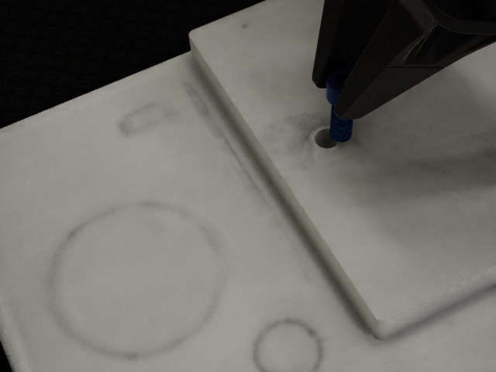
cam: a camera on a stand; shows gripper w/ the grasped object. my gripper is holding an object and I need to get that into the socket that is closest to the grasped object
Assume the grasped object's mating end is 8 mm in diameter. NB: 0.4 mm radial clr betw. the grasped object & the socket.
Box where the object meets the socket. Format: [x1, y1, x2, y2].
[290, 90, 390, 190]
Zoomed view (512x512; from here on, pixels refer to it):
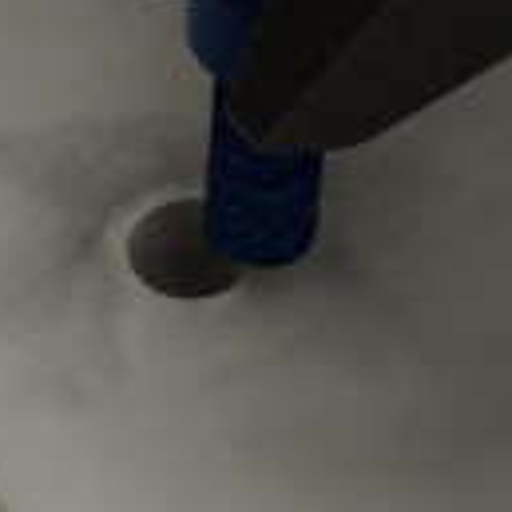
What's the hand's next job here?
Tilt the object's upper end 3.4° left and 3.4° to the near side, pivoting on its leading end. Shift the object 5 mm left. Then push it straight in.
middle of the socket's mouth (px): [191, 247]
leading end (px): [259, 229]
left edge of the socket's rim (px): [128, 248]
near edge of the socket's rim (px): [191, 297]
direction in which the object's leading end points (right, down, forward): [0.01, 0.63, 0.77]
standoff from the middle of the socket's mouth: 1 mm
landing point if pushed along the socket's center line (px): [259, 242]
